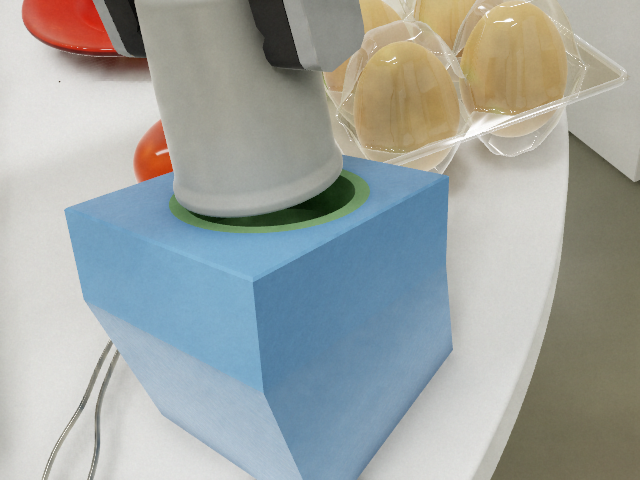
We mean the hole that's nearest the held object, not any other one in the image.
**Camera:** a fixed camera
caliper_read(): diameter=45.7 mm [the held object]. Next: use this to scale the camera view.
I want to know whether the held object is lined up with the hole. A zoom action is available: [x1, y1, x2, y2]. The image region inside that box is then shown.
[80, 0, 450, 370]
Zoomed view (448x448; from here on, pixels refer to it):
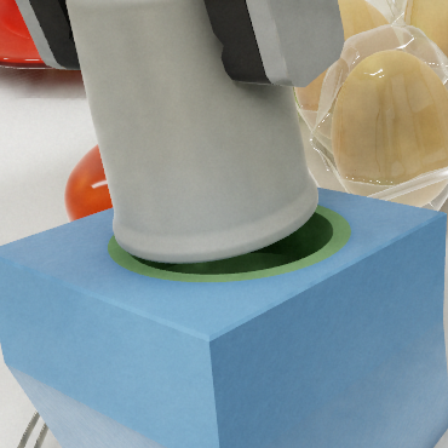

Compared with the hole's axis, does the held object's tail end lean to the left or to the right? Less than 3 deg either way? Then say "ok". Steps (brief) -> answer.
Leading end at (217,213)
30 mm back along its center line: (188,81)
If it were straight, that would be at (204,76)
The difference has a component of 16.4 px to the left
At about 4.88 px/mm, that's 16.4 / 4.88 = 3.4 mm
Its tail end leans asin(3.4 / 30) = 7° that way, so its leading end points to the right
=> Left

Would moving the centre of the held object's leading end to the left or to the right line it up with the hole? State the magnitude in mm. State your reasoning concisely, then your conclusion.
Leading end at (217,213), hole at (230,233)
Gap along the axis ≈ 5.1 mm
Pushed straight in, it lands at (218,235)
Its miss has a component of 11.2 px to the left
Scale that way ≈ 4.44 px/mm
Offset = 11.2 / 4.44 = 2.5 mm
=> 2.5 mm right

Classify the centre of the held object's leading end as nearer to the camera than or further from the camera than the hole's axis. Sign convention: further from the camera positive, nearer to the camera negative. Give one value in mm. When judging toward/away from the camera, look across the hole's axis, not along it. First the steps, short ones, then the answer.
Leading end at (217,213), hole at (230,233)
Gap along the axis ≈ 5.1 mm
Pushed straight in, it lands at (218,235)
Its miss has a component of 0.8 px nearer to the camera
Scale that way ≈ 1.51 px/mm
Offset = 0.8 / 1.51 = 0.5 mm
=> -0.5

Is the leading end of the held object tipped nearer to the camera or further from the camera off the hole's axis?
Further

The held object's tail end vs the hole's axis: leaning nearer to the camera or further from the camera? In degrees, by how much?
6 deg nearer

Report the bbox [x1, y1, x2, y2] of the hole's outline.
[125, 201, 332, 274]

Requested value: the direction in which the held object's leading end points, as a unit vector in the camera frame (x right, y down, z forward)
[0.15, 0.85, 0.51]

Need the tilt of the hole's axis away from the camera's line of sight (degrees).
70

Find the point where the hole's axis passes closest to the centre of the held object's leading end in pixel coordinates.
(228,212)
